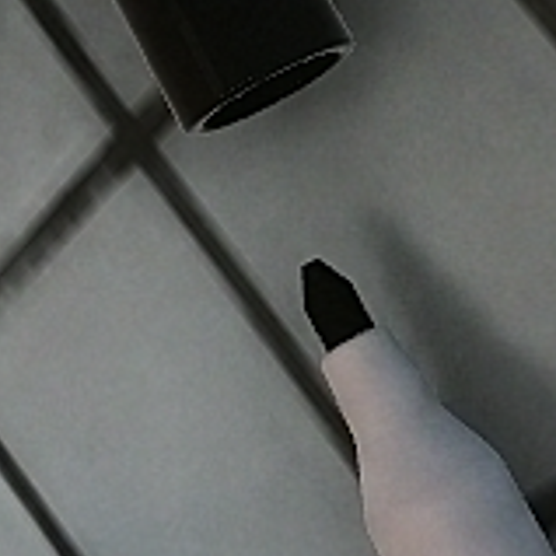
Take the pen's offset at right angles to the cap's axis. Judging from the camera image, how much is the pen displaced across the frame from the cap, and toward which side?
3.9 mm toward the left

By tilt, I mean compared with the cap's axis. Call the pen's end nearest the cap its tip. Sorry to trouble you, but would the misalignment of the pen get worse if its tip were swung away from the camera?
Yes

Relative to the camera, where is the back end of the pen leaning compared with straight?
Toward the camera

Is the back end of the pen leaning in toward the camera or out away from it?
toward
